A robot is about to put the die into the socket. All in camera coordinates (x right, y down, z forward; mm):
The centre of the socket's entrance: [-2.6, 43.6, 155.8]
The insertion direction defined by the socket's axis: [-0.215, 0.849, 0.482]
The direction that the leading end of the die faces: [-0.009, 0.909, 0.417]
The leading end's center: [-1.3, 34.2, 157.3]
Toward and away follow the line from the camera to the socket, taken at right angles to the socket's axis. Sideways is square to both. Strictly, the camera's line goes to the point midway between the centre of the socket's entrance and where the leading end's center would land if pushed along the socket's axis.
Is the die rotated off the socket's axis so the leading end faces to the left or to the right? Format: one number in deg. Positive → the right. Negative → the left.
12.6
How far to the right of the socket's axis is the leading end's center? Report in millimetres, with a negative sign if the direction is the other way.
-1.4
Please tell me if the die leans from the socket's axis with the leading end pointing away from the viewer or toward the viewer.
Toward
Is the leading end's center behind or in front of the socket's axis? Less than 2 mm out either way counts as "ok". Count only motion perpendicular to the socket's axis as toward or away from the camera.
Behind
